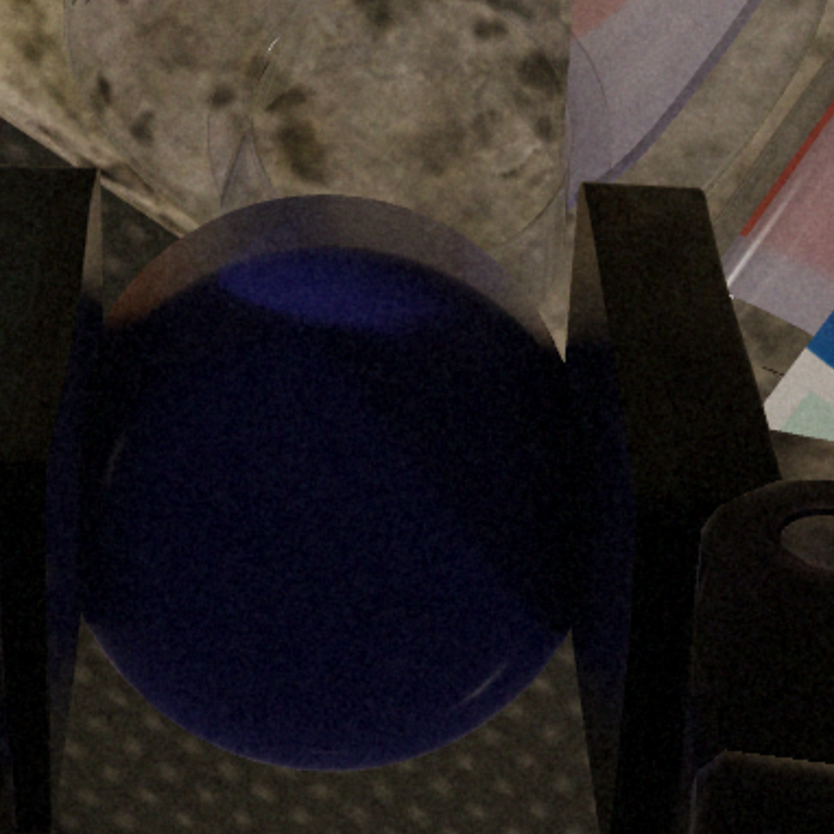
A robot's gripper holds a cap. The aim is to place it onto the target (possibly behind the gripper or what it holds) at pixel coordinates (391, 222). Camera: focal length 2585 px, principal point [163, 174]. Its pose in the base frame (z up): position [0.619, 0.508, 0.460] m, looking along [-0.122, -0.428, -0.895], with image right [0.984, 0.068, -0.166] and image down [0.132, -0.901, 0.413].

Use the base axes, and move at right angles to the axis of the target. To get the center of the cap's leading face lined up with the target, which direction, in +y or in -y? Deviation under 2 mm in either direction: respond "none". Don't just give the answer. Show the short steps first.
Move right ≈ 1.5 mm, along [1.00, -0.08, 0.00]
Move away from the camera ≈ -0.4 mm, along [-0.08, -1.00, 0.00]
y: 1.5 × -0.08 + -0.4 × -1.0 = 0.3 mm
Answer: none

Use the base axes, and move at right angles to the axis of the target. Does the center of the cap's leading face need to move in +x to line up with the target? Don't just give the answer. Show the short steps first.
Move right ≈ 1.5 mm, along [1.00, -0.08, 0.00]
Move away from the camera ≈ -0.4 mm, along [-0.08, -1.00, 0.00]
x: 1.5 × 1.0 + -0.4 × -0.08 = 1.5 mm
Answer: yes

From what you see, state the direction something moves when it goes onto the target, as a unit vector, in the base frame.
[0.00, 0.00, -1.00]

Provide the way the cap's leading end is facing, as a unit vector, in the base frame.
[-0.10, -0.28, -0.96]

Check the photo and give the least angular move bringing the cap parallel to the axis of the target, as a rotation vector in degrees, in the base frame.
[16, -6, 0]

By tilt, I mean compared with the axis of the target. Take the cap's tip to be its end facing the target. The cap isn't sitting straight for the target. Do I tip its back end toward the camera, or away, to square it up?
Away

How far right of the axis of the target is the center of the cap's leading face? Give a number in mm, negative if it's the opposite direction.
-1.5

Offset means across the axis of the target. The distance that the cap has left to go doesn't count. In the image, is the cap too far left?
Yes

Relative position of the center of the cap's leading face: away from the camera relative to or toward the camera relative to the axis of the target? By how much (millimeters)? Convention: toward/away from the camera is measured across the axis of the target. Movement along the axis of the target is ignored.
0.4 mm away

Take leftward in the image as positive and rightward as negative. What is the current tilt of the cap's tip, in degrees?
4°

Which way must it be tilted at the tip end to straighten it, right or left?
right
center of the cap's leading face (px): [323, 438]
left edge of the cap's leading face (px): [79, 390]
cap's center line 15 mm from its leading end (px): [327, 506]
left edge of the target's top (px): [221, 186]
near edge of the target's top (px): [425, 64]
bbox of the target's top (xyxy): [221, 62, 565, 373]
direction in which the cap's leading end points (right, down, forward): [0.04, -0.16, 0.99]
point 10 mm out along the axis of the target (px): [379, 283]
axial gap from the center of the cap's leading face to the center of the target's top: 31.5 mm
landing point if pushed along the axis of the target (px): [370, 222]
